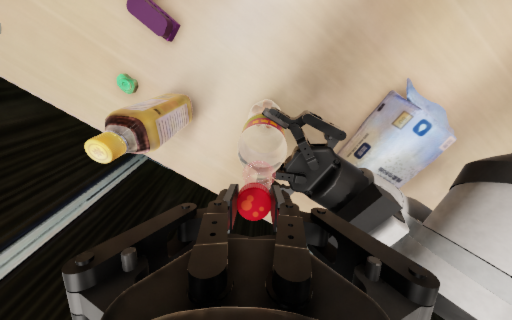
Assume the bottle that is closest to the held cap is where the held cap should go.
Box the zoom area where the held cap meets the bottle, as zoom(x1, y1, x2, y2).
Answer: zoom(190, 150, 290, 250)
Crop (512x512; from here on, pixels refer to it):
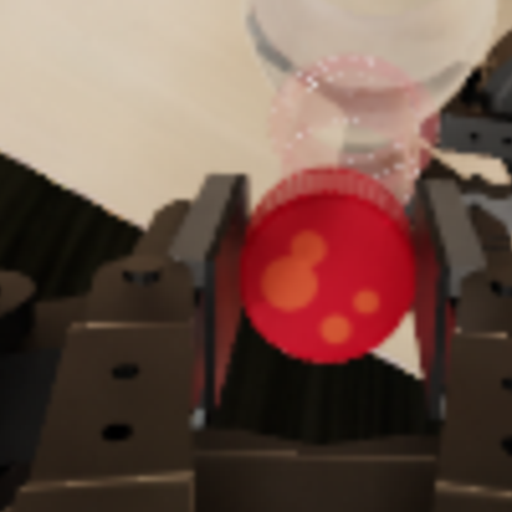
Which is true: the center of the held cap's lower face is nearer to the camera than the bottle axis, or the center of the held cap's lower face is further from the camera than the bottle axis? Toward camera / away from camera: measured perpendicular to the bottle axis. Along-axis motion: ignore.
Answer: further
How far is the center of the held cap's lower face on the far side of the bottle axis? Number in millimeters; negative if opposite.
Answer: 9.0
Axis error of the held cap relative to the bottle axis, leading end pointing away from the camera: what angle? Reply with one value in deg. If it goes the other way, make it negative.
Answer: 22
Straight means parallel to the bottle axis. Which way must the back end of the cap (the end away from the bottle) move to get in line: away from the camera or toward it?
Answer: Away from the camera
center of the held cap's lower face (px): (328, 246)
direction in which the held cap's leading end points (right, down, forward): [-0.01, -0.14, 0.99]
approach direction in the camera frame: [0.06, -0.49, 0.87]
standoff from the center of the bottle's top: 8.8 mm
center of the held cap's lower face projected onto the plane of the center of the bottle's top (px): (332, 214)
